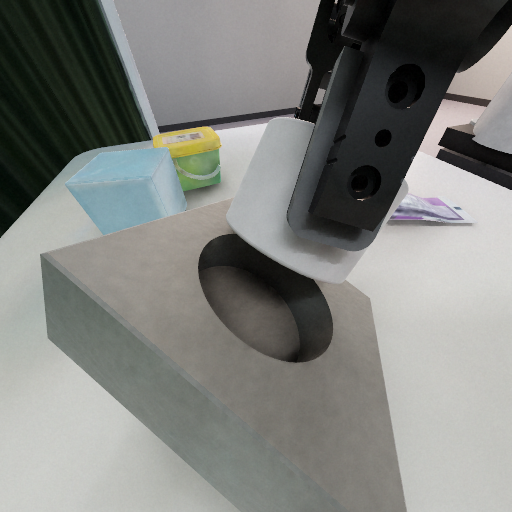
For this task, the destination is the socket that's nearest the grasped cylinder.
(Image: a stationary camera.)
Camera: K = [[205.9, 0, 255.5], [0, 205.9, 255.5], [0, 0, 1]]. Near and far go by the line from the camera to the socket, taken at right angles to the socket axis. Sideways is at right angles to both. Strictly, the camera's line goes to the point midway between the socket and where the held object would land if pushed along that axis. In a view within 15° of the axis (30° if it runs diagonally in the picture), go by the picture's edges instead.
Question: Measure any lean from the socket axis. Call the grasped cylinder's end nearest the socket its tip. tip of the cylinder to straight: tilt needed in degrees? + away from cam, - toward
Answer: +13°
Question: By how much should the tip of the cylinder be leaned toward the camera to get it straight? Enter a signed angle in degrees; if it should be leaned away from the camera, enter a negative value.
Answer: -13°
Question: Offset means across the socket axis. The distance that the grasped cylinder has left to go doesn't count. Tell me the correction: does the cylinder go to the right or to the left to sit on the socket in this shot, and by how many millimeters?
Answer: To the right, 5.9 millimeters
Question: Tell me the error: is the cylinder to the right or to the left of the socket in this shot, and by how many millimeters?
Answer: To the left, 5.9 millimeters
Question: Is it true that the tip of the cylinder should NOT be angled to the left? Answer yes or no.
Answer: no
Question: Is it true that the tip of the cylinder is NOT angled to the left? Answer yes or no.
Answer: yes
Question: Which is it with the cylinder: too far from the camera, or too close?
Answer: Too far from the camera, 12.9 mm.
